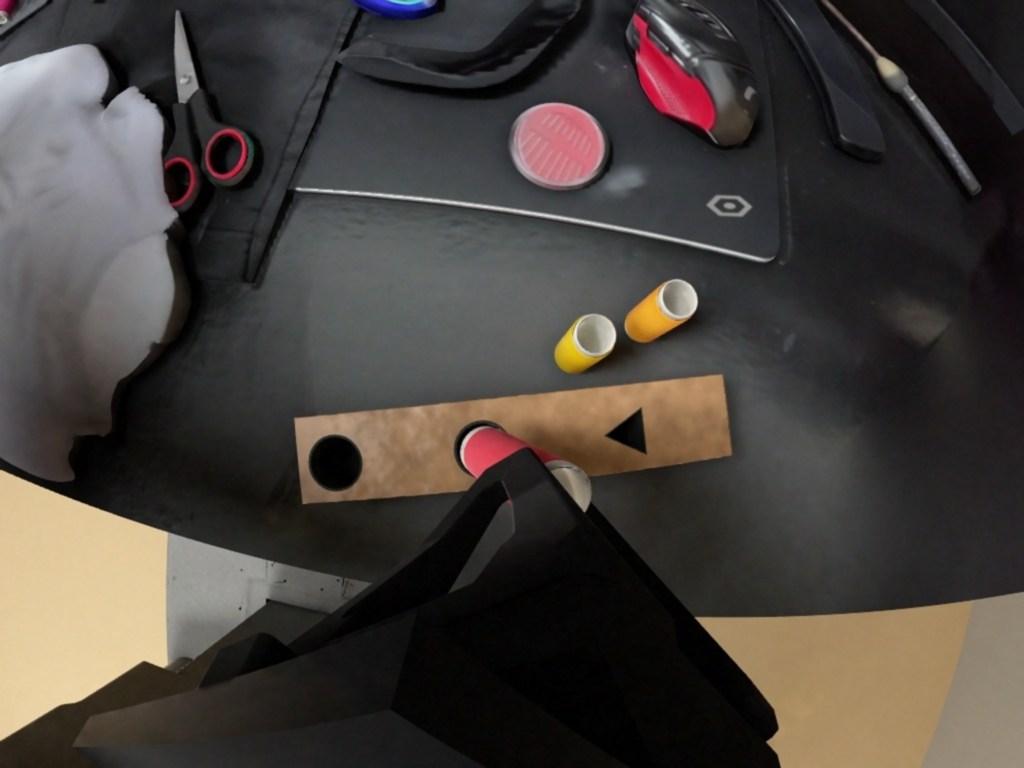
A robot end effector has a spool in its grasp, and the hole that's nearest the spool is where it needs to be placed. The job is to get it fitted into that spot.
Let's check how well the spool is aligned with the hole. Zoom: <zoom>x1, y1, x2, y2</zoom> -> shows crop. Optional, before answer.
<zoom>450, 390, 550, 490</zoom>
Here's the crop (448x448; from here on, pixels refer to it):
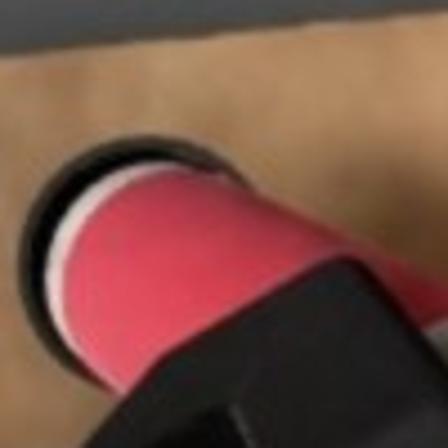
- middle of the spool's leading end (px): (153, 272)
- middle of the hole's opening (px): (148, 266)
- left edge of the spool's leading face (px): (44, 279)
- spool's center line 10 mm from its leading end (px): (197, 300)
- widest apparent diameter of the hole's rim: 239 px
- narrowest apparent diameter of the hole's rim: 235 px
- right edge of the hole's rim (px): (268, 266)
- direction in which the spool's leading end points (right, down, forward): [-0.37, -0.08, 0.93]
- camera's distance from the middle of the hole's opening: 21.1 cm
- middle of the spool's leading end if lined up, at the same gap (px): (147, 278)
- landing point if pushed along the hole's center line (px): (152, 261)
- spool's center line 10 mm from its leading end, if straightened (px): (153, 276)
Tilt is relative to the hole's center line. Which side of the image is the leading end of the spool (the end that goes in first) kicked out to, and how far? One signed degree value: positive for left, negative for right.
19°
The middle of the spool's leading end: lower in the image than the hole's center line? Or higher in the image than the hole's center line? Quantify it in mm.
higher, 0.5 mm
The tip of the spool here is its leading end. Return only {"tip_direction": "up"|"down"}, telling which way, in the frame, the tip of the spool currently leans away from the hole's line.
{"tip_direction": "up"}
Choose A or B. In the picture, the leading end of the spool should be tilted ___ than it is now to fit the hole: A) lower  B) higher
A
